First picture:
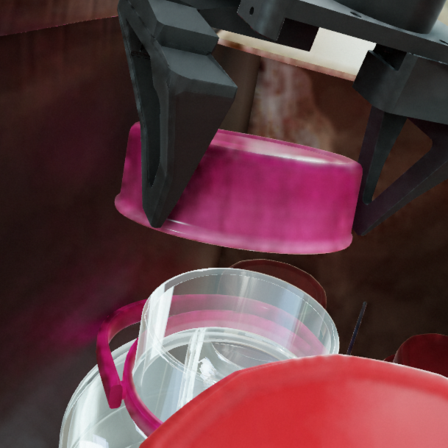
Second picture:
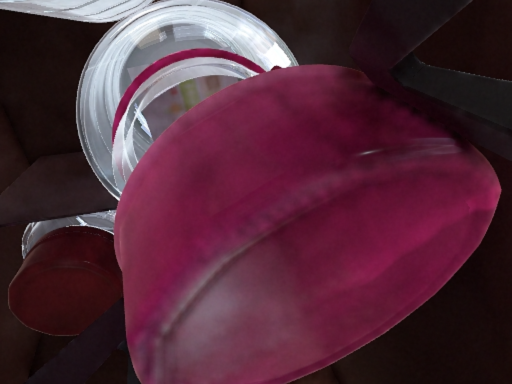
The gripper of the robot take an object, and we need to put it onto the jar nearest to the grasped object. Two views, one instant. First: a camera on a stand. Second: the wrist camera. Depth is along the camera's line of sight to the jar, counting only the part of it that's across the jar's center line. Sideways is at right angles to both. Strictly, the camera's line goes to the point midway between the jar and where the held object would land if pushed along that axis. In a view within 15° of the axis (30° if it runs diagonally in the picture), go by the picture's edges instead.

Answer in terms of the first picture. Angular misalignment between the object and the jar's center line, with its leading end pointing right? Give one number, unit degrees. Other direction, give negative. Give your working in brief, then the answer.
Leading end at (236, 219)
30 mm back along its center line: (247, 156)
If it were straight, that would be at (248, 160)
The difference has a component of 3.0 px left
At about 2.22 px/mm, that's 3.0 / 2.22 = 1.4 mm
Its back end leans asin(1.4 / 30) = 3° that way, so its leading end points right
So: 3
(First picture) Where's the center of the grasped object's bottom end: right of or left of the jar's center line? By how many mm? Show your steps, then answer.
Leading end at (236, 219), jar at (244, 320)
Gap along the axis ≈ 52.1 mm
Pushed straight on, it lands at (217, 310)
Its miss has a component of 28.6 px left
Scale that way ≈ 2.0 px/mm
Offset = 28.6 / 2.0 = 14.3 mm
So: 14.3 mm left
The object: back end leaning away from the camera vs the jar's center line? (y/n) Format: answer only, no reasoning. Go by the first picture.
Yes
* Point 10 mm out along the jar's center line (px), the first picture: (248, 304)
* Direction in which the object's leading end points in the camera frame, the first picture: [-0.19, 0.97, 0.17]
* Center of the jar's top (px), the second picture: (219, 169)
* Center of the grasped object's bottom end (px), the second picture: (280, 220)
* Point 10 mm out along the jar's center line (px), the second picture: (222, 177)
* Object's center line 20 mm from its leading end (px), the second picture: (306, 263)
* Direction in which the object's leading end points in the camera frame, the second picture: [-0.36, -0.62, 0.70]
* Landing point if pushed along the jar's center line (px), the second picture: (247, 166)
